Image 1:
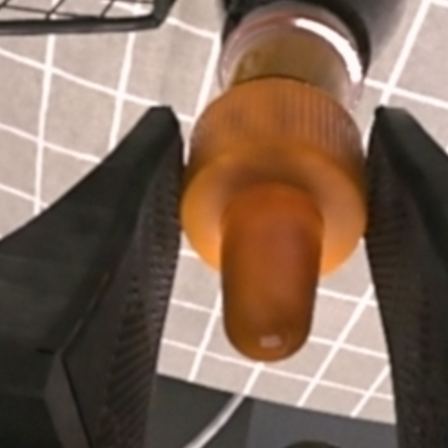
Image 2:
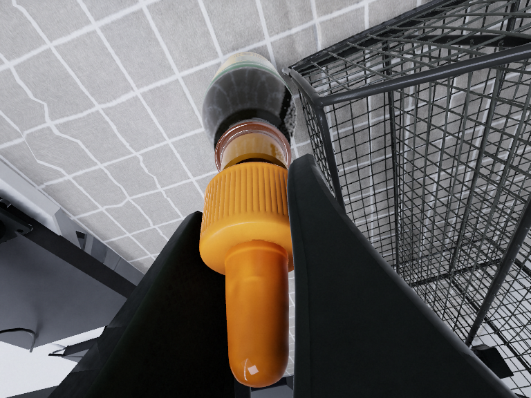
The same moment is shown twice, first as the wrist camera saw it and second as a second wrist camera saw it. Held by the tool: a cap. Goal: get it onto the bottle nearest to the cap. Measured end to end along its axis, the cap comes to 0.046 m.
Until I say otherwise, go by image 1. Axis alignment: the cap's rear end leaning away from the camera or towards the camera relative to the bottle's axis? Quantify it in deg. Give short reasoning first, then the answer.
Leading end at [276, 156]
30 mm back along its center line: [269, 267]
If it were straight, that would be at [248, 281]
The difference has a component of 16.2 px towards the camera
At about 4.39 px/mm, that's 16.2 / 4.39 = 3.7 mm
Its rear end leans asin(3.7 / 30) = 7° that way, so its leading end points away from the camera
So: 7° towards
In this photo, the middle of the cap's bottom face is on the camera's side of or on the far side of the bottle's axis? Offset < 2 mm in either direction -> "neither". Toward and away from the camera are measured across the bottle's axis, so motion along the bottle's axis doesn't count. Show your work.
Image 1: leading end at [276, 156], bottle at [278, 129]
Image 2: leading end at [255, 200], bottle at [255, 185]
Let g be the gap along the axis, d the offset away from image 1's camera, and s the offset to the right in image 1
s ≈ 0.5 mm
In image 1 it looks 4.8 mm out along the axis: 0.6 g + 0.8 d = 4.8
In image 2 it looks 5.0 mm out along the axis: 0.57 g - 0.77 d + 0.3 s = 5.0
Solving: g = 8.3 mm, d = -0.2 mm
So: neither
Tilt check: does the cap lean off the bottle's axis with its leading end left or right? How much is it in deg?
5° left
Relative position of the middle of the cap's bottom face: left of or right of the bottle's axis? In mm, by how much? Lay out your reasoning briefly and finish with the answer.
Leading end at [276, 156], bottle at [278, 129]
Gap along the axis ≈ 8.2 mm
Pushed straight on, it lands at [281, 129]
Its miss has a component of 2.8 px right
Scale that way ≈ 5.26 px/mm
Offset = 2.8 / 5.26 = 0.5 mm
So: 0.5 mm right
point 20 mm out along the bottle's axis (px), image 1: [263, 200]
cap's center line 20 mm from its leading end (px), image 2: [256, 256]
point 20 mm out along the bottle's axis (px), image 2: [258, 225]
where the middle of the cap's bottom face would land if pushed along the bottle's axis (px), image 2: [254, 186]
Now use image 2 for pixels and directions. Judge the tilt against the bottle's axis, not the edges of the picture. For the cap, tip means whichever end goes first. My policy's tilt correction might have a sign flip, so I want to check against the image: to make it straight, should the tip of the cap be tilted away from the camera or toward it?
The tip should be tilted away from the camera.
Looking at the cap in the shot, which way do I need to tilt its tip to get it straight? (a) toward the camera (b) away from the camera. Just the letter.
b
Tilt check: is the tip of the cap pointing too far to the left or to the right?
right
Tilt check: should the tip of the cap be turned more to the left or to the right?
left
